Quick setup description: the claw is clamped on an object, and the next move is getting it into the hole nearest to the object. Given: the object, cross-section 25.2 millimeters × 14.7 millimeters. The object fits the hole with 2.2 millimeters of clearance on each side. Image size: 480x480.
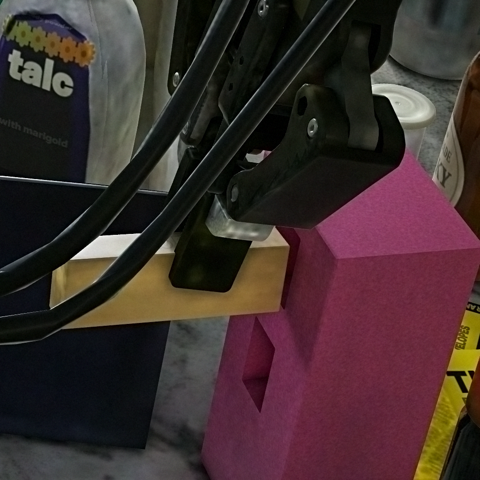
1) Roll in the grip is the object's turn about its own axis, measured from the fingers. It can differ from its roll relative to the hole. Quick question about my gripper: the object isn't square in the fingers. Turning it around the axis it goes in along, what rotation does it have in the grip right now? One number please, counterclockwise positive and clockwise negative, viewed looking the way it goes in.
8°

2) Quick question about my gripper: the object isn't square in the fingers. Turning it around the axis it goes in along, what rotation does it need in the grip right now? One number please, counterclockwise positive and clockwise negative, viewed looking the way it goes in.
-8°
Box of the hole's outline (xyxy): [264, 207, 300, 310]

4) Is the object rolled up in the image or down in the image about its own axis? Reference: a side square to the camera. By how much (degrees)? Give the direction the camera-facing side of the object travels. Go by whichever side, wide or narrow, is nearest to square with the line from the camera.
Down, 31°

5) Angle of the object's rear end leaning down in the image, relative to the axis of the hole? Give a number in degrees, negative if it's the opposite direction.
0
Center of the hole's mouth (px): [282, 258]

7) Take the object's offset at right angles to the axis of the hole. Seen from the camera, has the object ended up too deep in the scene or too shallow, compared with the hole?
Too shallow

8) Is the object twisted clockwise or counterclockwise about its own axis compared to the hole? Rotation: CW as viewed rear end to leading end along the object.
Counterclockwise

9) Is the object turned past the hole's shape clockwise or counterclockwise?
counterclockwise
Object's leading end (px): [276, 268]
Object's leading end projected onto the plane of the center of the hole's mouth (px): [292, 267]
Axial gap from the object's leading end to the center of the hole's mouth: 5.6 mm
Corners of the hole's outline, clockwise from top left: [279, 207], [300, 239], [284, 310], [264, 277]
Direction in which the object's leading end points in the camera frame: [0.93, -0.06, 0.37]
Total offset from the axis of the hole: 8.5 mm
